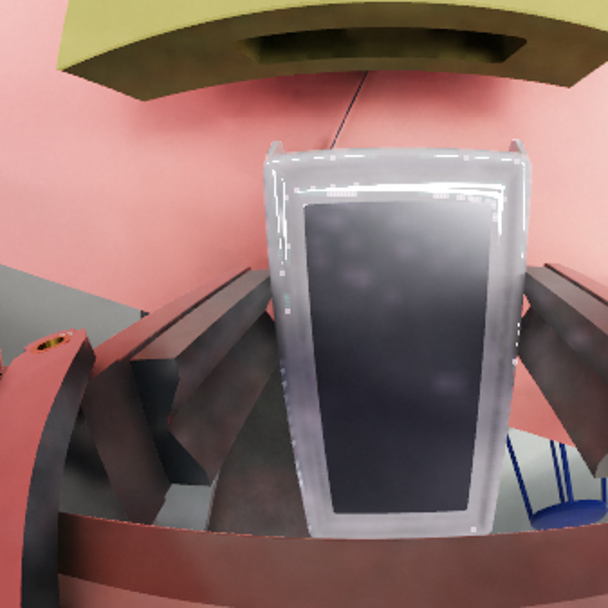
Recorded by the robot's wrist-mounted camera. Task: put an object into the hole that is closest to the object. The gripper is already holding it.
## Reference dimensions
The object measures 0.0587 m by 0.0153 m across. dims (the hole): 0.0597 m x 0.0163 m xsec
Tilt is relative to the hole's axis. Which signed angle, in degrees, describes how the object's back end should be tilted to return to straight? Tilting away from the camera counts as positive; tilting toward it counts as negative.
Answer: -6°
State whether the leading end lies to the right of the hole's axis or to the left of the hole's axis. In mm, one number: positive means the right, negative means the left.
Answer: 4.6
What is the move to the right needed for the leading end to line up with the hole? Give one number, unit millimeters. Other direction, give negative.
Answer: -4.6
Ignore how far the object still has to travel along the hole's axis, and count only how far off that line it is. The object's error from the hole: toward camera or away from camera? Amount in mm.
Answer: Away from camera, 8.3 mm.
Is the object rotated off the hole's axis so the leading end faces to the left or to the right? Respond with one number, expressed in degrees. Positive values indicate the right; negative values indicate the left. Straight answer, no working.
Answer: -1
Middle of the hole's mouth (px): (378, 43)
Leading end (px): (397, 134)
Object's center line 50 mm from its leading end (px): (398, 340)
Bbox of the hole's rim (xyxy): [232, 27, 526, 64]
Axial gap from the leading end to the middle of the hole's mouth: 19.5 mm
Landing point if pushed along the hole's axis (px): (398, 57)
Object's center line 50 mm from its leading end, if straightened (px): (394, 347)
